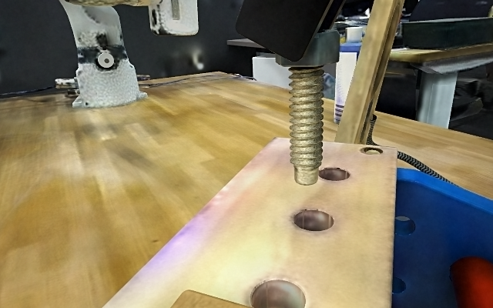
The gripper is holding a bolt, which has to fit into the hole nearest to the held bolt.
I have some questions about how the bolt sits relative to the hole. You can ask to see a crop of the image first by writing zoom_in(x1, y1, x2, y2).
zoom_in(190, 70, 400, 280)
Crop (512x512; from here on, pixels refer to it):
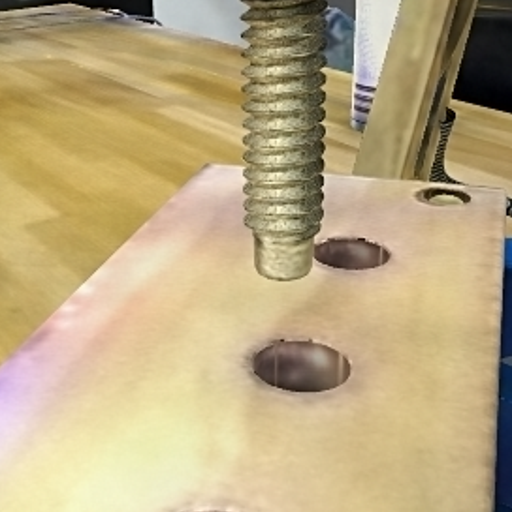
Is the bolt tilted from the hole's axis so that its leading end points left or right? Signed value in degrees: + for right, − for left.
1
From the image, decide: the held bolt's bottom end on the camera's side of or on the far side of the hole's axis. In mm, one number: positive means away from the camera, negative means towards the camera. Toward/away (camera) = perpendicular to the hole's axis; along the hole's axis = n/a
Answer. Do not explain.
4.8
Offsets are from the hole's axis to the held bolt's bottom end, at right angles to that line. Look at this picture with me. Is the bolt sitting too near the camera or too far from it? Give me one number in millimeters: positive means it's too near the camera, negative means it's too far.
-4.8 mm
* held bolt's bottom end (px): (283, 270)
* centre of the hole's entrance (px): (301, 363)
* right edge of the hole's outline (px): (351, 366)
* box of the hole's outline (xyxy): [253, 339, 351, 391]
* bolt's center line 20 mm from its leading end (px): (283, 141)
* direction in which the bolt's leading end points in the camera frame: [0.06, 0.93, 0.37]
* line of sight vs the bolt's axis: 64°
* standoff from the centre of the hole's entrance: 12.9 mm
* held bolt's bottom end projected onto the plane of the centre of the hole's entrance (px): (282, 345)
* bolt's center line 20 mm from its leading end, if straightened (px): (284, 140)
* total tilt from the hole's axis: 1°
